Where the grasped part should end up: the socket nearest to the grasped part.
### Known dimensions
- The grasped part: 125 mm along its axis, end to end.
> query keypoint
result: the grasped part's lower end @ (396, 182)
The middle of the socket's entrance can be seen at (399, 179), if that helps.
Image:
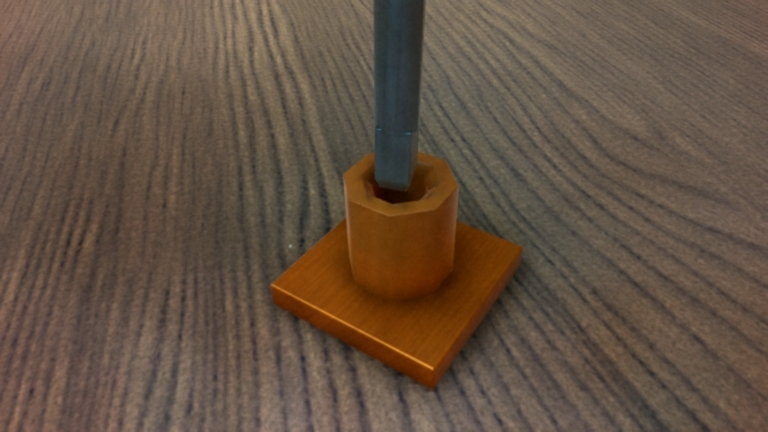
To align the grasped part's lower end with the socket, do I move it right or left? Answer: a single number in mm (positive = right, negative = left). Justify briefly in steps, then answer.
Leading end at (396, 182), socket at (399, 179)
Gap along the axis ≈ 3.2 mm
Pushed straight in, it lands at (396, 193)
Its miss has a component of 3.9 px left
Scale that way ≈ 4.26 px/mm
Offset = 3.9 / 4.26 = 0.9 mm
So: +0.9
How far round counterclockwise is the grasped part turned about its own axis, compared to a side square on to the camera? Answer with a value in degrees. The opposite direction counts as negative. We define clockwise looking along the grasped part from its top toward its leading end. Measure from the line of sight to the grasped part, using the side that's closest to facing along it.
-13
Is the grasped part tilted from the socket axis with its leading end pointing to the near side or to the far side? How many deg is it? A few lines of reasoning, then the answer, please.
If it were straight, the grasped part would be seen about 54° from end-on
It's seen about 54° from end-on
Its top leans 54 - 54 = 0°
So: 0 deg
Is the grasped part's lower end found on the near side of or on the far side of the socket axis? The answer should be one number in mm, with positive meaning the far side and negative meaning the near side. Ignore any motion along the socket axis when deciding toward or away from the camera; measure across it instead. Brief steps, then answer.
Leading end at (396, 182), socket at (399, 179)
Gap along the axis ≈ 3.2 mm
Pushed straight in, it lands at (396, 193)
Its miss has a component of 14.2 px to the near side
Scale that way ≈ 2.54 px/mm
Offset = 14.2 / 2.54 = 5.6 mm
So: -5.6
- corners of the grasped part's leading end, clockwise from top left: (385, 171), (414, 176), (407, 194), (377, 189)
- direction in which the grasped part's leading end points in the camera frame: [0.00, 0.77, 0.64]
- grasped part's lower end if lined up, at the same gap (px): (399, 168)
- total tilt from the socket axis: 1 deg
